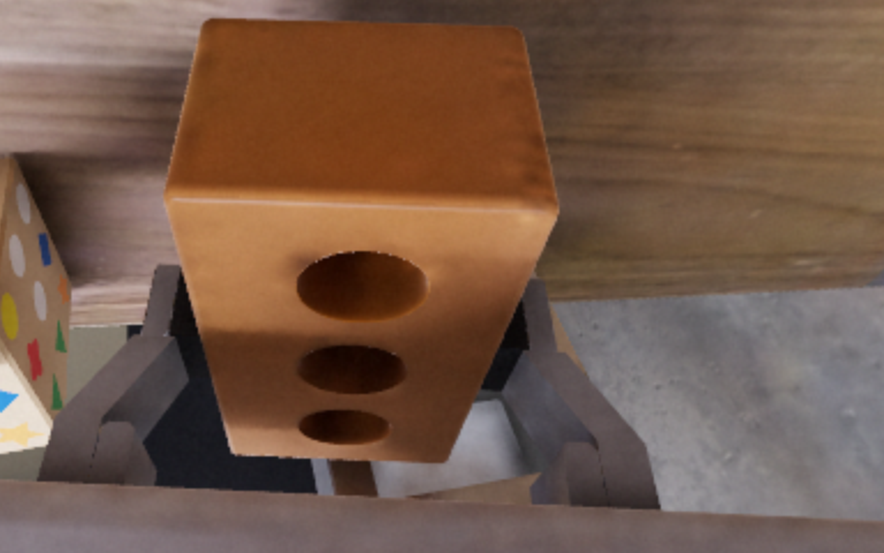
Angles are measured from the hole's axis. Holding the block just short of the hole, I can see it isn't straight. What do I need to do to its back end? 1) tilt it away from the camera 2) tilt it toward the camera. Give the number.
1
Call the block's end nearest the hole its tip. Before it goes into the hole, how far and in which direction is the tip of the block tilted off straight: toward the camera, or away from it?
6° away from the camera
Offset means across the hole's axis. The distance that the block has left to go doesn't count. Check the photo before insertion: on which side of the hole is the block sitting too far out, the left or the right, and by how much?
The left, 32.2 mm
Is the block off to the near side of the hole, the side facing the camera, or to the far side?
near
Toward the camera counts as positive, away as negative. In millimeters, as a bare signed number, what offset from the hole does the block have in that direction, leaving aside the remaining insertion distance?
10.3
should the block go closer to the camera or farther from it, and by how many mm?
farther from the camera, 10.3 mm
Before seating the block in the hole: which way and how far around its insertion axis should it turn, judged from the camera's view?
counterclockwise 13°
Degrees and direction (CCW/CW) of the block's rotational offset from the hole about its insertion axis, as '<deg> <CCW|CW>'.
13 CW
